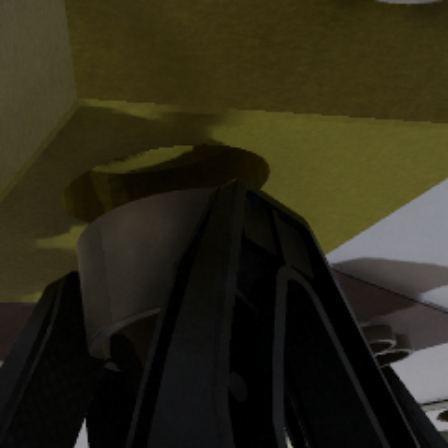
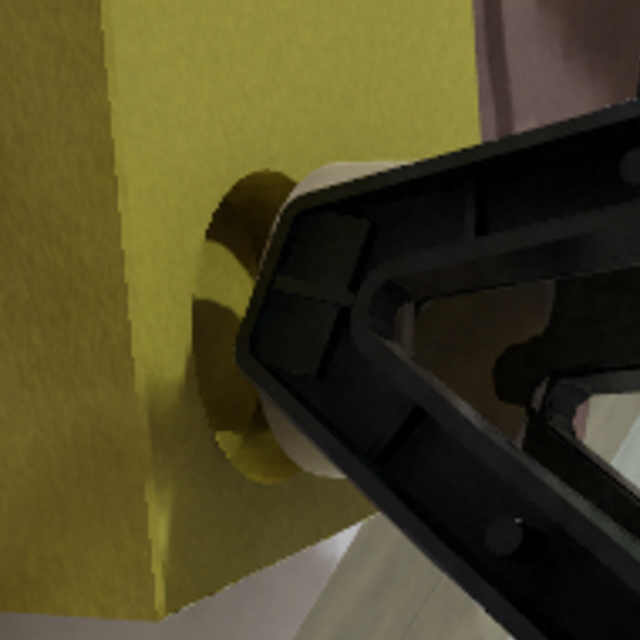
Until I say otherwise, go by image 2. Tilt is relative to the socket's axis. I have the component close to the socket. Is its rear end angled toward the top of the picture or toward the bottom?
Bottom

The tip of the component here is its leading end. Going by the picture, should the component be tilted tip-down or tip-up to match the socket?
tip-down

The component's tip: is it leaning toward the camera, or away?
away

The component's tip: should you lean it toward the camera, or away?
toward

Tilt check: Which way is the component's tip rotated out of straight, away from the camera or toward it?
The tip is rotated 4° away from the camera.

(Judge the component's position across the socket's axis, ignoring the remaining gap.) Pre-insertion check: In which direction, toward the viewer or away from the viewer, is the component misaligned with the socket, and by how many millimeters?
Toward the viewer, 0.9 mm
